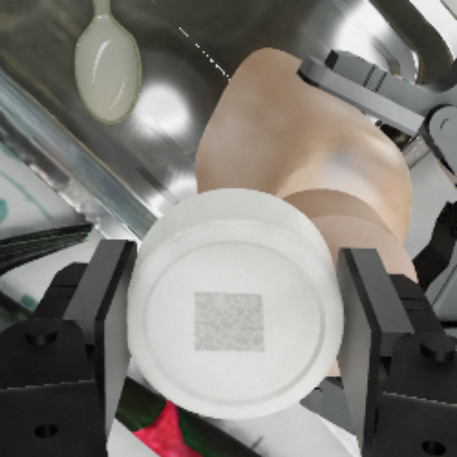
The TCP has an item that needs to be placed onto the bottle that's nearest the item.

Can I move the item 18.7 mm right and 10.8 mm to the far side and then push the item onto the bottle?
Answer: No. Tilt the item's tail end 4° right, pivoting on its leading end. Then make that move, and slide it straight on.

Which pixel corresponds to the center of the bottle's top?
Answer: (331, 298)

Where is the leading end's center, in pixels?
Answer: (233, 283)

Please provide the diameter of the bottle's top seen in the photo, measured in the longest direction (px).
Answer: 174 px

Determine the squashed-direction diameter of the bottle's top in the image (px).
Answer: 159 px

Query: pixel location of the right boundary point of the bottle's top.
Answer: (417, 274)

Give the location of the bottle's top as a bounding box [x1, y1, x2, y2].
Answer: [245, 215, 418, 375]

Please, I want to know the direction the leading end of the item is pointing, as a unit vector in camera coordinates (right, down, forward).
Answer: [0.03, -0.25, 0.97]

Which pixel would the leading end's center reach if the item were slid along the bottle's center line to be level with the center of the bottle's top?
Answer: (232, 277)

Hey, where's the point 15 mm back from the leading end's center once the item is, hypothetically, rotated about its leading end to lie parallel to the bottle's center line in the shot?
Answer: (238, 316)

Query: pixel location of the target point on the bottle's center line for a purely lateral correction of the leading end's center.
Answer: (334, 304)
